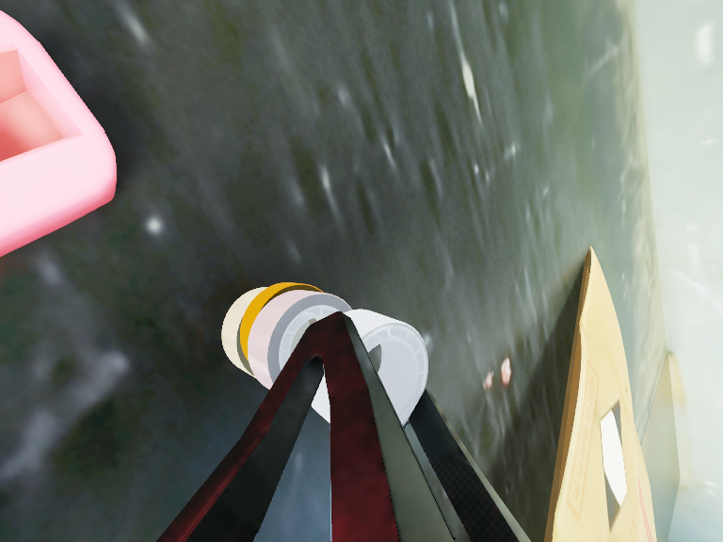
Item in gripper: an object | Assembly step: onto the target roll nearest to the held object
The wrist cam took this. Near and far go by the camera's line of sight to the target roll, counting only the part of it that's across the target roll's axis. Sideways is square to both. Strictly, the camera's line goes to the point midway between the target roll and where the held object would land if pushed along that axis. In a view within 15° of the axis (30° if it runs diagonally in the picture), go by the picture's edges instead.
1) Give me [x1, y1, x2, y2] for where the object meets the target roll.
[220, 240, 440, 460]
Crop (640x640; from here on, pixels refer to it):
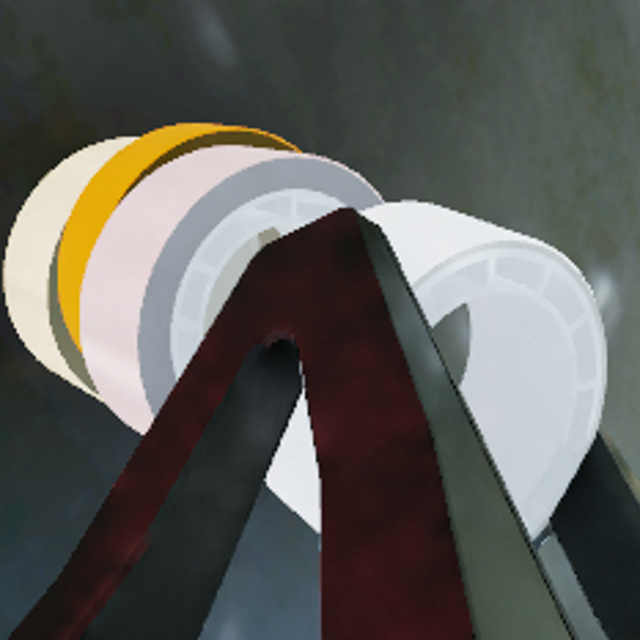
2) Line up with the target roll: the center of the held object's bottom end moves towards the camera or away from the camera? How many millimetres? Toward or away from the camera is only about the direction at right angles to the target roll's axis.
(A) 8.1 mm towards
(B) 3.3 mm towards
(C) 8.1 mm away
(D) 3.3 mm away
D
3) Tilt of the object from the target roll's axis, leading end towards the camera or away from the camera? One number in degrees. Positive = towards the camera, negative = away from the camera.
-1
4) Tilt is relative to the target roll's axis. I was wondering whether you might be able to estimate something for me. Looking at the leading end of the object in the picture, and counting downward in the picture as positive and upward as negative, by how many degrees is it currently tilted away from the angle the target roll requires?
-6°
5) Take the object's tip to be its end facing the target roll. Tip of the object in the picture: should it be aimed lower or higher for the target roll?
lower
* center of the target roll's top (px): (288, 316)
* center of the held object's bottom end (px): (385, 359)
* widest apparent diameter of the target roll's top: 338 px
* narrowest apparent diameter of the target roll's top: 267 px
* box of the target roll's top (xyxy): [134, 154, 412, 483]
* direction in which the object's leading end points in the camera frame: [-0.60, -0.12, 0.79]
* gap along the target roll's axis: 25.1 mm
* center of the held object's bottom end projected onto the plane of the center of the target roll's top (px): (266, 316)
